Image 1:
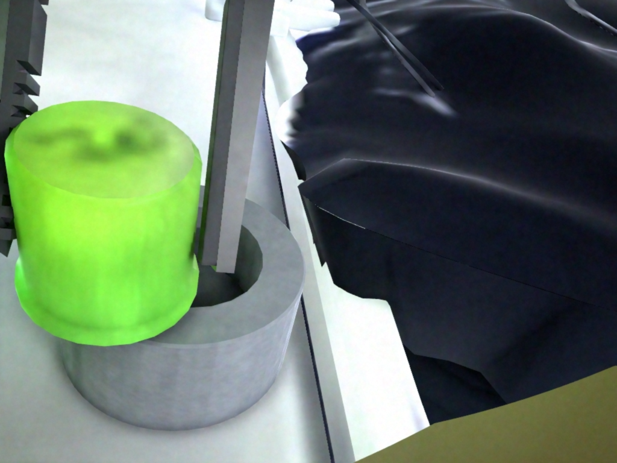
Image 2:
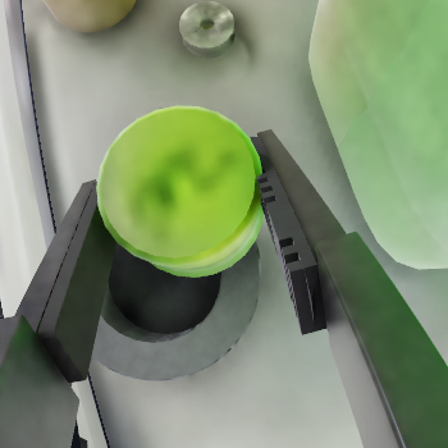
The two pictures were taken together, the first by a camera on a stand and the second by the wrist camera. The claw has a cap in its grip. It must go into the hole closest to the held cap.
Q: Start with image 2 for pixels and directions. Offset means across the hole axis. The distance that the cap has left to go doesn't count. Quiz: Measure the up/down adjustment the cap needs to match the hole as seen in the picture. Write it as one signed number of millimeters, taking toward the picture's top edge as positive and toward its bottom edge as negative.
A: -18 mm
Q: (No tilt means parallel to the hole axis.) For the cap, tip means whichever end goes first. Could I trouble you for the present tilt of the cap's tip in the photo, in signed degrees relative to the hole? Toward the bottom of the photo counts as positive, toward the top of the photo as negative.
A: +3°
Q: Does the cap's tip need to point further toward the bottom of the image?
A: No
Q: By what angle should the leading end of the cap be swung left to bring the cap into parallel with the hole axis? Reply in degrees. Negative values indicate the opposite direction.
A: 3
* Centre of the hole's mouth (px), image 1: [186, 251]
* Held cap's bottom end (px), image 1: [110, 277]
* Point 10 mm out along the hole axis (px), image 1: [189, 219]
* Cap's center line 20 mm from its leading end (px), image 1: [114, 207]
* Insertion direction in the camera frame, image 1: [-0.20, 0.77, 0.60]
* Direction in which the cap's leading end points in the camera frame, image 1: [-0.25, 0.73, 0.64]
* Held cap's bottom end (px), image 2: [193, 207]
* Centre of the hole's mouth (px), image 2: [151, 274]
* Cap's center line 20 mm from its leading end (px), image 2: [178, 189]
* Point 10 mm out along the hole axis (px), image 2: [143, 274]
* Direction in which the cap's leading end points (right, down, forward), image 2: [0.19, 0.19, 0.96]
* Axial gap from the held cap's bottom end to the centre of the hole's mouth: 3 mm
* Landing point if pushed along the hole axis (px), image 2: [195, 209]
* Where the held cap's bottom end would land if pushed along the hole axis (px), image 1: [110, 289]
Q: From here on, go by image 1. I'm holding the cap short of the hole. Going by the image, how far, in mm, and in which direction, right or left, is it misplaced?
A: 16 mm, left
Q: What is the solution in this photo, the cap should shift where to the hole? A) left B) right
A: B
